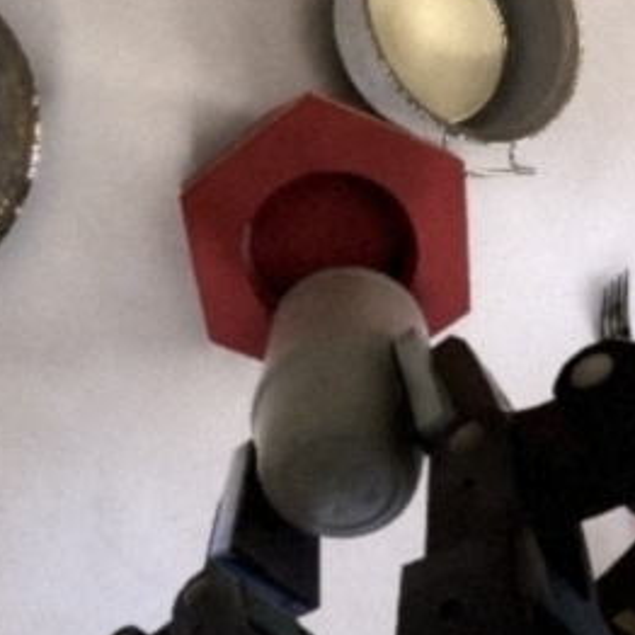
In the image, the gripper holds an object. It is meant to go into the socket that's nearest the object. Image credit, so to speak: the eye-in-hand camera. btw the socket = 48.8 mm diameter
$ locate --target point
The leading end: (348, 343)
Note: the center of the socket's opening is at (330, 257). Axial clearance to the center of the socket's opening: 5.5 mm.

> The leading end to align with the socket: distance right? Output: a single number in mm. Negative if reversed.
-2.8
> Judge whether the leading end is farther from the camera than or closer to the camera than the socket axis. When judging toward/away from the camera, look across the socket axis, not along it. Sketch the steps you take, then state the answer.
Leading end at (348, 343), socket at (330, 257)
Gap along the axis ≈ 5.5 mm
Pushed straight in, it lands at (347, 333)
Its miss has a component of 77.2 px farther from the camera
Scale that way ≈ 3.2 px/mm
Offset = 77.2 / 3.2 = 24.1 mm
Answer: Farther
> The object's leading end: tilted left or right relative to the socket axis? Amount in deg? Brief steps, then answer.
Leading end at (348, 343)
50 mm back along its center line: (342, 426)
If it were straight, that would be at (359, 457)
The difference has a component of 14.6 px left
At about 4.88 px/mm, that's 14.6 / 4.88 = 3.0 mm
Its back end leans asin(3.0 / 50) = 3° that way, so its leading end points right
Answer: Right, 3°
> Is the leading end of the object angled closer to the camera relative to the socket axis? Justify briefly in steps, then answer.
If it were straight, the object would be seen about 29° from end-on
It's seen about 20° from end-on
Its back end leans 29 - 20 = 9° closer to the camera, so its leading end points farther from the camera
Answer: No
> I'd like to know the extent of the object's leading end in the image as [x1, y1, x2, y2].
[269, 265, 427, 413]
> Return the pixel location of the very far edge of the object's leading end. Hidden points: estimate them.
(353, 413)
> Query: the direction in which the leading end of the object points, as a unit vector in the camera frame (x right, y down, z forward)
[0.05, -0.16, 0.99]
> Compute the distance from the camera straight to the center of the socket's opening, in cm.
15.9 cm
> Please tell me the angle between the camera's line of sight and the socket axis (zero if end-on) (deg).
21°
